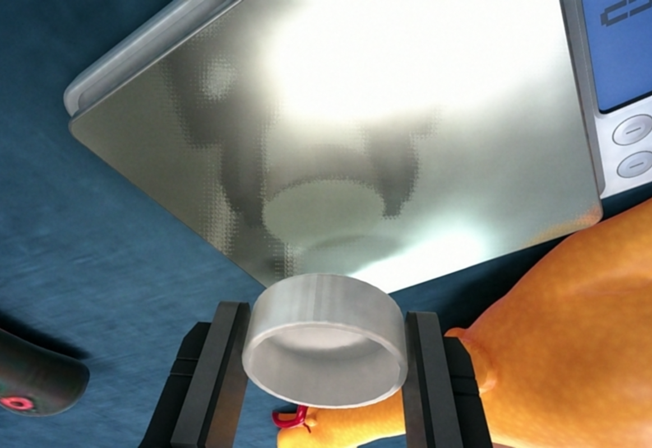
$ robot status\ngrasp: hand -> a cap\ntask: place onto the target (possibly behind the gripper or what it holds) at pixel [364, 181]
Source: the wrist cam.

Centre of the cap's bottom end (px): [327, 318]
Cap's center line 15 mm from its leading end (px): [323, 369]
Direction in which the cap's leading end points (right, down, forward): [0.07, -0.67, 0.74]
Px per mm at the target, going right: 4.1
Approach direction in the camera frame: [-0.01, -0.74, 0.68]
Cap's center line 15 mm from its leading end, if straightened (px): [329, 372]

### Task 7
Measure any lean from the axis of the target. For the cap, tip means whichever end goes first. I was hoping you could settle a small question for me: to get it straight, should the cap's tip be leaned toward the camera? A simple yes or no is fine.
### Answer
Yes

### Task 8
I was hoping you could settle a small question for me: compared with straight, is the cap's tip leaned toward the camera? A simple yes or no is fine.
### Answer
No

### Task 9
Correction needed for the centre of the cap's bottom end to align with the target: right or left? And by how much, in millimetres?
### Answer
Right, 12 mm

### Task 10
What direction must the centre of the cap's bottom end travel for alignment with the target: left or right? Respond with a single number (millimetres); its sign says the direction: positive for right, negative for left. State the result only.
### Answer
+12

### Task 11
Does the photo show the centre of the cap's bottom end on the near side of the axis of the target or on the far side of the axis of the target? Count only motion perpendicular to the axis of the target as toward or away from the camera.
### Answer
Far side

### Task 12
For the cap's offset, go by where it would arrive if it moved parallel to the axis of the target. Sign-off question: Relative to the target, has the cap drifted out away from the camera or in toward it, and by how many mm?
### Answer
Out away from the camera, 32 mm

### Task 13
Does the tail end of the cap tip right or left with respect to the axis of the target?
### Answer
Left

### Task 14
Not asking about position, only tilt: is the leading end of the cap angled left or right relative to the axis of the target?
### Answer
Right
